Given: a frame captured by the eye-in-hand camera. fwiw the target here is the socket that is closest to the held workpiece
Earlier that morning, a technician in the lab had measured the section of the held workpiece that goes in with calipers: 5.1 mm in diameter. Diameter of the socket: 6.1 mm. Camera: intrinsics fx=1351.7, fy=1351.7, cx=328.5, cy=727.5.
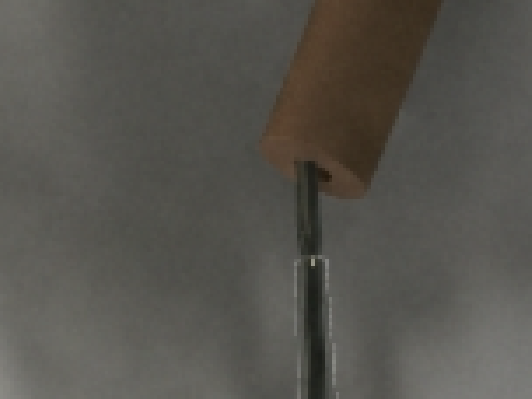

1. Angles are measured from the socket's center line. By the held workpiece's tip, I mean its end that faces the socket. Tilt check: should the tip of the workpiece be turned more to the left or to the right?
right

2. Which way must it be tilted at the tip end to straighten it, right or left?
right

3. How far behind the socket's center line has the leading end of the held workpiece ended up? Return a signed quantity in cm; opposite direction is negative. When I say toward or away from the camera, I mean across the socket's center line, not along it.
-0.9

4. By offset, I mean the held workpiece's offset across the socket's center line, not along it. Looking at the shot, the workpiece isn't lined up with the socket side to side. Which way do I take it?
Right

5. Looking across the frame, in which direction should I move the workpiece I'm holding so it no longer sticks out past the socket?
To the right.

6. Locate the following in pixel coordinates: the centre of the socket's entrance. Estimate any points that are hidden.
(312, 170)

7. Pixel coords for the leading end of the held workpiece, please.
(306, 161)

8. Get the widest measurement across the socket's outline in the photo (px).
43

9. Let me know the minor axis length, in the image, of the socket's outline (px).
14

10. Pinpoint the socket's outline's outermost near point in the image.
(315, 164)

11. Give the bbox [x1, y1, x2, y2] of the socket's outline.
[293, 159, 332, 181]

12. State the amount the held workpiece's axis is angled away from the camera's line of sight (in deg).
68

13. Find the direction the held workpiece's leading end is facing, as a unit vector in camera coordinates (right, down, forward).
[-0.05, -1.00, -0.02]

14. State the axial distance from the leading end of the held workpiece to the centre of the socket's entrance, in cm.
0.2

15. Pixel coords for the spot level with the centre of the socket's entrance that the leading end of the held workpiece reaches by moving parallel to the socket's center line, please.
(311, 147)

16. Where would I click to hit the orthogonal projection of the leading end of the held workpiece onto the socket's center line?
(307, 183)

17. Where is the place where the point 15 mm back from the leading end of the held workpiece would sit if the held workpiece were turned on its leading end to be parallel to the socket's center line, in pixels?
(265, 265)
